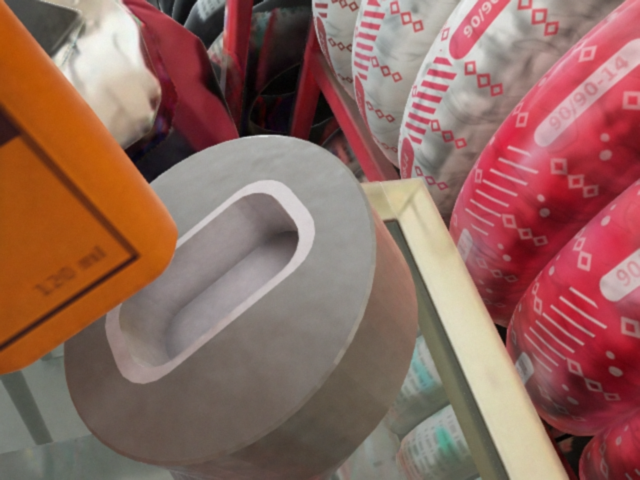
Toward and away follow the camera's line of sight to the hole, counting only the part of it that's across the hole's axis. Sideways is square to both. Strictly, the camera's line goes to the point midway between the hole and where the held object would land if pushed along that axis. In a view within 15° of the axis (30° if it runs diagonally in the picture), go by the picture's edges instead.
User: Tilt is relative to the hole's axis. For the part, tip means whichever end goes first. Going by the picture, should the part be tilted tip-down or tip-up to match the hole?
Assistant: tip-up
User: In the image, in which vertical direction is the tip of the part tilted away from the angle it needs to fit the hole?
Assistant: Down
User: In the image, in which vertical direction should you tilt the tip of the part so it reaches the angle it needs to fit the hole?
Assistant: Up
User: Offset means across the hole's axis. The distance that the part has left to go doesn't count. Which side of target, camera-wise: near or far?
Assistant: Far.
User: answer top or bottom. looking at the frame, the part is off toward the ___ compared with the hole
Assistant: bottom
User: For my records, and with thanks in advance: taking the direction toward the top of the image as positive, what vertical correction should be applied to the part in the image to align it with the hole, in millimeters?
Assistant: +20.8 mm
